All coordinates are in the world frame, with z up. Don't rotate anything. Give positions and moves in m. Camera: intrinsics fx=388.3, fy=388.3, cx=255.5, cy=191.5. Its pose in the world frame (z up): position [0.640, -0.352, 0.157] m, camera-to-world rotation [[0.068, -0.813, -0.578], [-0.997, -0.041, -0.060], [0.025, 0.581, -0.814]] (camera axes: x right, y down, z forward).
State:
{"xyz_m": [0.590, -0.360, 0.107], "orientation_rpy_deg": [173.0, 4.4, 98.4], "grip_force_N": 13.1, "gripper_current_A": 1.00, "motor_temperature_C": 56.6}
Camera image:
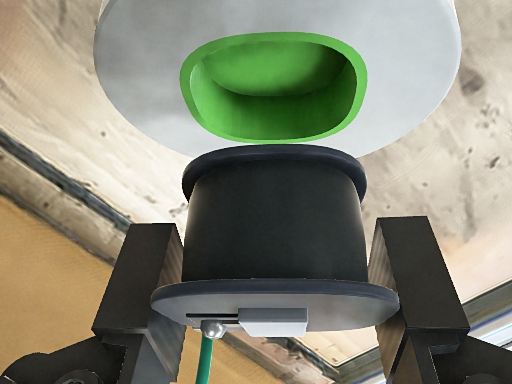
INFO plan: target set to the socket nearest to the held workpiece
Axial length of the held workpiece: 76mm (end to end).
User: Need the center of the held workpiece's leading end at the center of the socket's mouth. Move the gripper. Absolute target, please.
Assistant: [0.599, -0.360, 0.088]

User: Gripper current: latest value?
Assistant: 1.00 A
